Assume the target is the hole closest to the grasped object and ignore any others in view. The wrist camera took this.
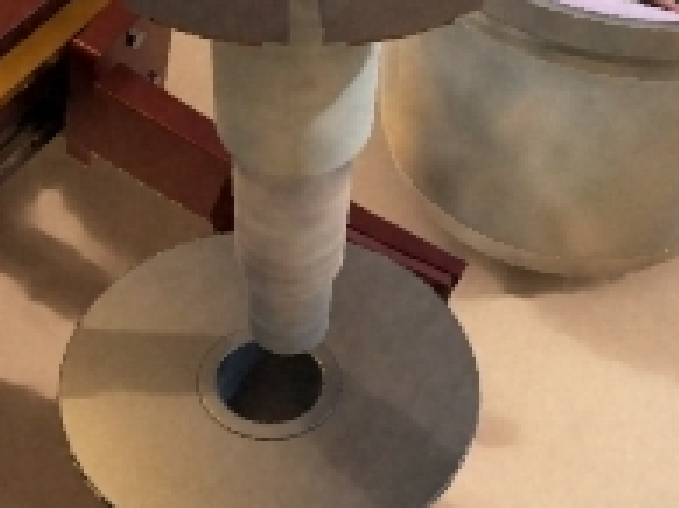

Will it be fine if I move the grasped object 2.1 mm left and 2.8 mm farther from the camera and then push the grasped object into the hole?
No. That move goes the wrong way. Tilt the grasped object's rear end 4 degrees farther from the camera, pivoting on its bottom. Shift the grasped object 2.1 mm left and 2.8 mm closer to the camera. Then guide it straight in.
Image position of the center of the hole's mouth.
(269,380)
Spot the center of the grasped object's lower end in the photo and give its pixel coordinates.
(288,325)
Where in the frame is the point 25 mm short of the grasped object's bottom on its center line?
(291,225)
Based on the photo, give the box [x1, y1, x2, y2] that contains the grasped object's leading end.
[248, 293, 328, 358]
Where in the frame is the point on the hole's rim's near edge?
(268,423)
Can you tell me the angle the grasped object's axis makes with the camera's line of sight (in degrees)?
27
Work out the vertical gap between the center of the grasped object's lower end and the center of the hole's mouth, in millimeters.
10.8
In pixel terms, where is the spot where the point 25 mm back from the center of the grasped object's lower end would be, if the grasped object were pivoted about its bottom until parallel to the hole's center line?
(292,214)
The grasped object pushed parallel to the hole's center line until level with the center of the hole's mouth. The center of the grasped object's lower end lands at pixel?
(286,363)
